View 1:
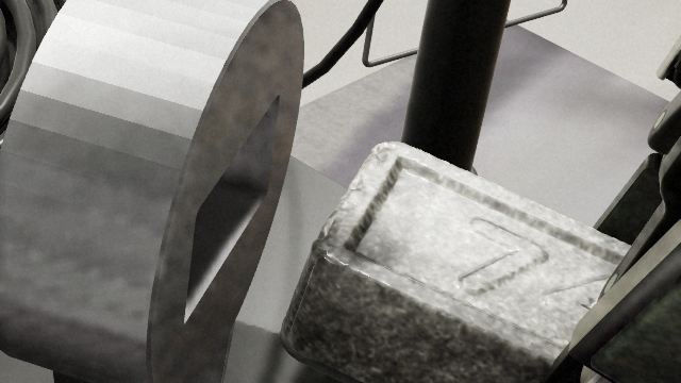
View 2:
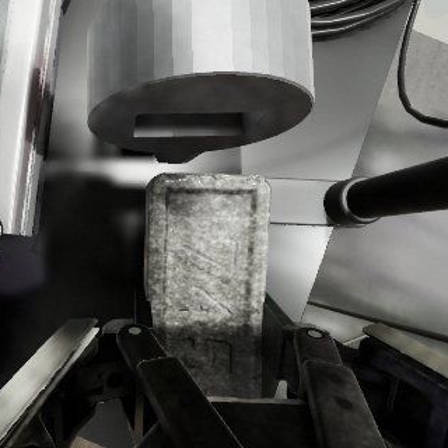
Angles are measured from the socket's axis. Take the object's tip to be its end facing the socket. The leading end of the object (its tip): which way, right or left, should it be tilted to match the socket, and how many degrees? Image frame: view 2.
Left, 3°
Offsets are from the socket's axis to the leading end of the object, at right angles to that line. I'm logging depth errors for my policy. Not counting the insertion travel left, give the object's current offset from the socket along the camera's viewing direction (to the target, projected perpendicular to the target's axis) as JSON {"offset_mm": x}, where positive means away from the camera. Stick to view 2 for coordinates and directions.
{"offset_mm": 6.1}
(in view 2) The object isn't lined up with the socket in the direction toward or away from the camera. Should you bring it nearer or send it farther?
Nearer
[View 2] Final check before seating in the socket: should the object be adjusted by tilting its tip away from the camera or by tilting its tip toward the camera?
It should be adjusted by tilting its tip 7° away from the camera.
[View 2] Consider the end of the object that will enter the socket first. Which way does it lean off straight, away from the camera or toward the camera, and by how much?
Toward the camera, 7°
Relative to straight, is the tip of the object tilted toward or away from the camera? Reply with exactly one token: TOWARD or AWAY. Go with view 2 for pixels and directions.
TOWARD
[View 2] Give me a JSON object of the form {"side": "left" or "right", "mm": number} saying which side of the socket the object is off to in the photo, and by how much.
{"side": "right", "mm": 3.7}
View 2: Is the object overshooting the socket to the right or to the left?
right
